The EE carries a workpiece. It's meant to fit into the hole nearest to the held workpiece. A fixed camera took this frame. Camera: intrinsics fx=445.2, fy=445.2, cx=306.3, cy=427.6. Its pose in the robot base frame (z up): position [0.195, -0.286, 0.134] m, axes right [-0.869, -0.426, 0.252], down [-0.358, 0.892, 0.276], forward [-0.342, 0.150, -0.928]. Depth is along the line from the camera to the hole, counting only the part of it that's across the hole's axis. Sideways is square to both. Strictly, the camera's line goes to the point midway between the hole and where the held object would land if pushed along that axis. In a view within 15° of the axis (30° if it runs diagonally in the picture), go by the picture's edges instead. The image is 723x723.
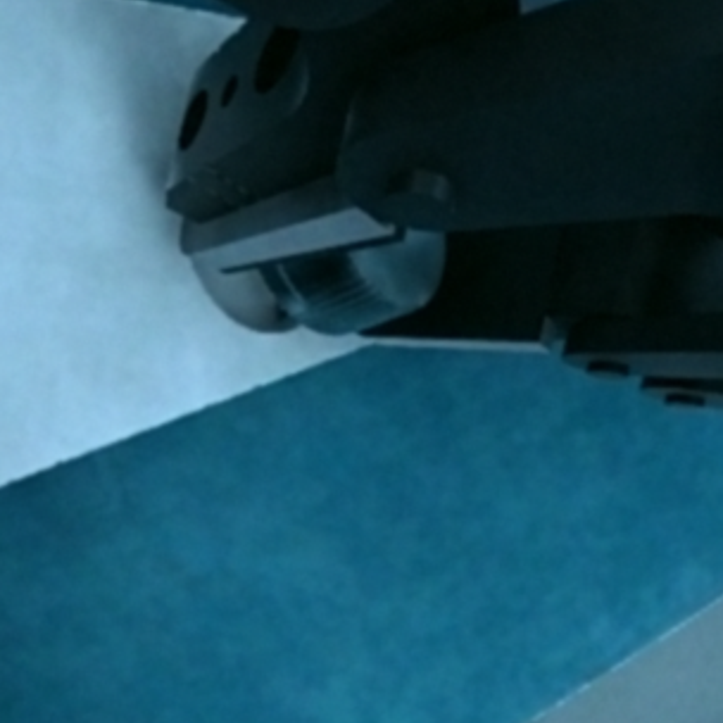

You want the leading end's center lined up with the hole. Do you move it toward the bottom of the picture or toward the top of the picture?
up
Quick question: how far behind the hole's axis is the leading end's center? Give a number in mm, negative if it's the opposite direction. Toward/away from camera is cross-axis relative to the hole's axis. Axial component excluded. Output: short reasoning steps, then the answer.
Leading end at (318, 246), hole at (271, 239)
Gap along the axis ≈ 6.3 mm
Pushed straight in, it lands at (296, 251)
Its miss has a component of 21.2 px away from the viewer
Scale that way ≈ 4.45 px/mm
Offset = 21.2 / 4.45 = 4.8 mm
Final answer: +4.8
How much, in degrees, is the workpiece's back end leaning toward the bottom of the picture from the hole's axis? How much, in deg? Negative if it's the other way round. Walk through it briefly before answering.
Leading end at (318, 246)
10 mm back along its center line: (364, 221)
If it were straight, that would be at (361, 236)
The difference has a component of 13.6 px toward the top of the picture
At about 7.02 px/mm, that's 13.6 / 7.02 = 1.9 mm
Its back end leans asin(1.9 / 10) = 11° that way, so its leading end points toward the bottom of the picture
Final answer: -11
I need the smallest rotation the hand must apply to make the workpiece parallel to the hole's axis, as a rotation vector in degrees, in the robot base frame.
[-13, 0, -5]
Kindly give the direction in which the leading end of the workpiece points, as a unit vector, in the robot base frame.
[0.32, 0.48, -0.82]
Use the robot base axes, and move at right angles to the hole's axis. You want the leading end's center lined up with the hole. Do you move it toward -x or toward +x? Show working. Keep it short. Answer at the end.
Move toward the bottom of the picture ≈ -2.9 mm, along [-0.65, 0.76, -0.05]
Move away from the viewer ≈ -4.8 mm, along [-0.67, -0.60, -0.42]
x: -2.9 × -0.65 + -4.8 × -0.67 = 5.1 mm
Final answer: +x
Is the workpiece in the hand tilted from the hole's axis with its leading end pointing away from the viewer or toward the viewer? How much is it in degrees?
toward, 9°
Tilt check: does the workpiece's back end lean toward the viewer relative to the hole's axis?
no
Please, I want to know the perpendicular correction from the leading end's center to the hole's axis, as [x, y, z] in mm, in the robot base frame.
[5.1, 0.7, 2.2]
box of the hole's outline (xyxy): [184, 132, 338, 333]
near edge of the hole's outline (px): (190, 258)
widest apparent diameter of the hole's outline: 203 px
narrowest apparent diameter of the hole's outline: 150 px
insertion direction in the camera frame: [-0.64, -0.16, 0.76]
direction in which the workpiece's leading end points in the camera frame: [-0.69, 0.09, 0.72]
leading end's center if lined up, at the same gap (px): (293, 233)
